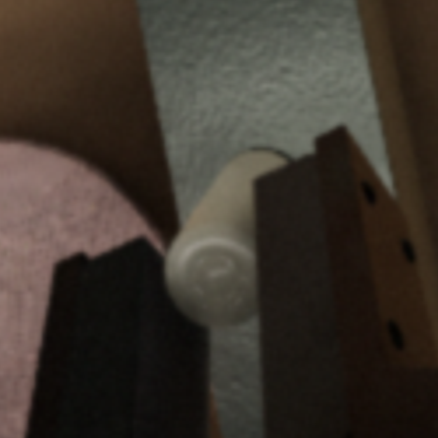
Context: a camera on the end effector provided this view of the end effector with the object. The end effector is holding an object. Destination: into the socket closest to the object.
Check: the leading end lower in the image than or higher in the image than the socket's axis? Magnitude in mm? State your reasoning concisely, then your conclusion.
Leading end at [260, 193], socket at [264, 196]
Gap along the axis ≈ 8.8 mm
Pushed straight in, it lands at [272, 180]
Its miss has a component of 16.7 px up in the image
Scale that way ≈ 5.54 px/mm
Offset = 16.7 / 5.54 = 3.0 mm
Answer: higher, 3.0 mm
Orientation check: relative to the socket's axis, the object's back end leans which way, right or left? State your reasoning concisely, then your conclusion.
Leading end at [260, 193]
30 mm back along its center line: [228, 255]
If it were straight, that would be at [211, 249]
The difference has a component of 16.9 px right
At about 6.71 px/mm, that's 16.9 / 6.71 = 2.5 mm
Its back end leans asin(2.5 / 30) = 5° that way, so its leading end points left
Answer: right
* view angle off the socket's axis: 21°
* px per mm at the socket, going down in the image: 5.5
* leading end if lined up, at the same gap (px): [252, 210]
